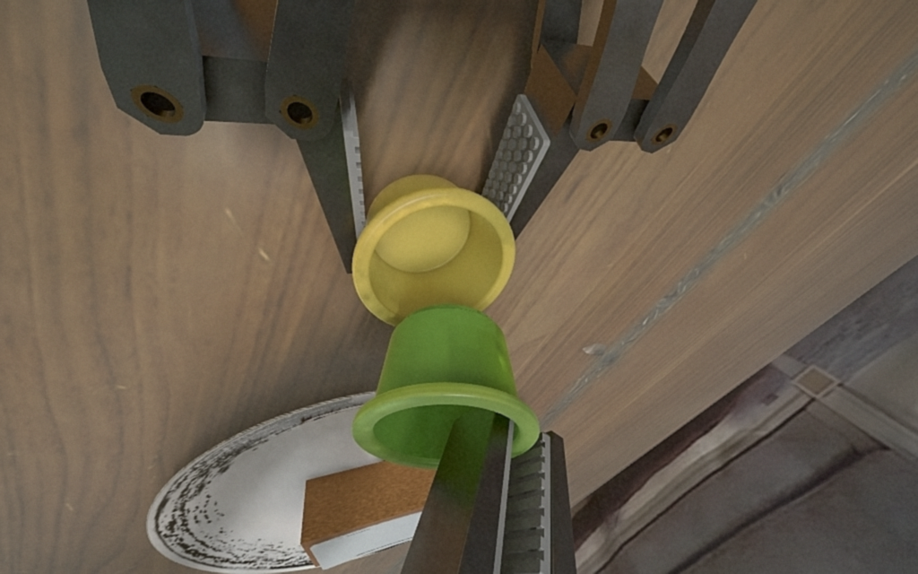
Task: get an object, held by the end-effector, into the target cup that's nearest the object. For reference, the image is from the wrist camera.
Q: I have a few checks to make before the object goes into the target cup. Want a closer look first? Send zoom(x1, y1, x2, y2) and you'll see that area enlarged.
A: zoom(200, 100, 610, 510)
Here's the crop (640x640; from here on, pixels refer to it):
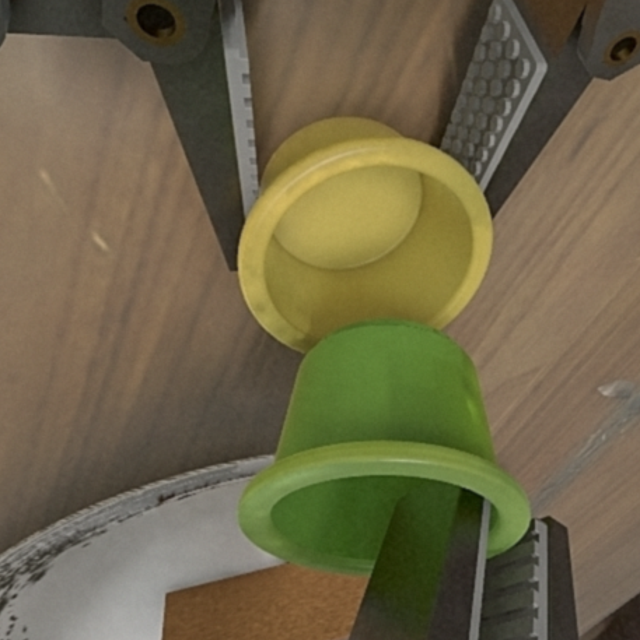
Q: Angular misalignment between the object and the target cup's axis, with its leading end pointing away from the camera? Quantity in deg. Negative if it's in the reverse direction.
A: -1
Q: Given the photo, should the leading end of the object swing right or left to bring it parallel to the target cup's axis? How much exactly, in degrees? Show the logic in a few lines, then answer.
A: Leading end at [388, 373]
30 mm back along its center line: [385, 506]
If it were straight, that would be at [431, 492]
The difference has a component of 48.6 px left
At about 5.6 px/mm, that's 48.6 / 5.6 = 8.7 mm
Its tail end leans asin(8.7 / 30) = 17° that way, so its leading end points right
So: Left, 17°
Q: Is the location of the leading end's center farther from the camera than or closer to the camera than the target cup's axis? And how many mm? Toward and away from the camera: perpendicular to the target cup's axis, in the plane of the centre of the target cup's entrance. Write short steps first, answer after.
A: Leading end at [388, 373], target cup at [375, 269]
Gap along the axis ≈ 8.8 mm
Pushed straight in, it lands at [378, 346]
Its miss has a component of 72.9 px farther from the camera
Scale that way ≈ 3.31 px/mm
Offset = 72.9 / 3.31 = 22.0 mm
So: Farther, 22.0 mm
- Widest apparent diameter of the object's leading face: 161 px
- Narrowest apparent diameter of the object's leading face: 99 px
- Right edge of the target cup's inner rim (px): [474, 231]
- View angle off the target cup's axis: 37°
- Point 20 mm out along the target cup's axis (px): [401, 330]
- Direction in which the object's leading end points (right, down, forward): [-0.01, -0.68, 0.73]
